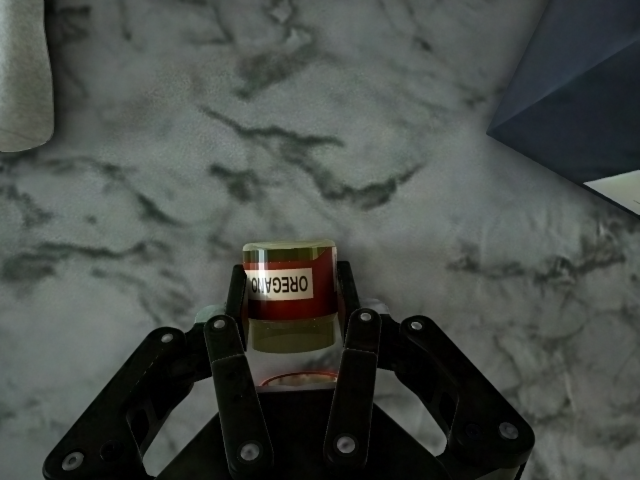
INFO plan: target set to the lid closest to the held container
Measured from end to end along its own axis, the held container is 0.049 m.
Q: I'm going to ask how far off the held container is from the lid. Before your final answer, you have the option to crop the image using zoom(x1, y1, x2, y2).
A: zoom(160, 220, 420, 480)
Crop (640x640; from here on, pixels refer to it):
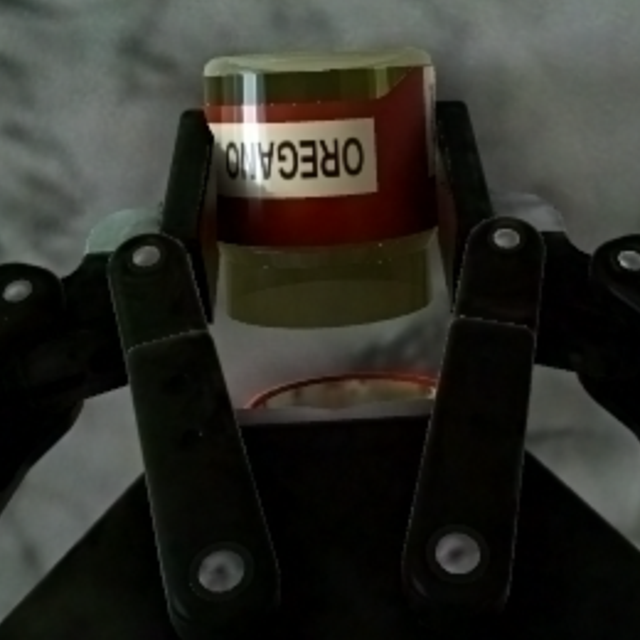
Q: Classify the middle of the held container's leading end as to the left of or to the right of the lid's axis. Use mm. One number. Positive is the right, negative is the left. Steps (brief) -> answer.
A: Leading end at (329, 302), lid at (355, 403)
Gap along the axis ≈ 19.6 mm
Pushed straight in, it lands at (333, 404)
Its miss has a component of 21.7 px to the left
Scale that way ≈ 5.17 px/mm
Offset = 21.7 / 5.17 = 4.2 mm
So: -4.2
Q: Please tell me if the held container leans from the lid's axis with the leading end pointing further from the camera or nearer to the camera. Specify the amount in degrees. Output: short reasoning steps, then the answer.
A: If it were straight, the held container would be seen about 79° from end-on
It's seen about 77° from end-on
Its back end leans 79 - 77 = 2° nearer to the camera, so its leading end points further from the camera
So: further, 2°
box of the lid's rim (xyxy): [249, 374, 460, 438]
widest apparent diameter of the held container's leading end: 207 px
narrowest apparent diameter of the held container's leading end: 48 px
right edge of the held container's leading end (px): (432, 295)
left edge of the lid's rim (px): (249, 409)
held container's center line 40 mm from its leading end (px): (319, 96)
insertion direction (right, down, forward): [0.04, 1.00, -0.04]
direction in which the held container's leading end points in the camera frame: [0.05, 1.00, -0.01]
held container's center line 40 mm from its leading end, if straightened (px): (322, 96)
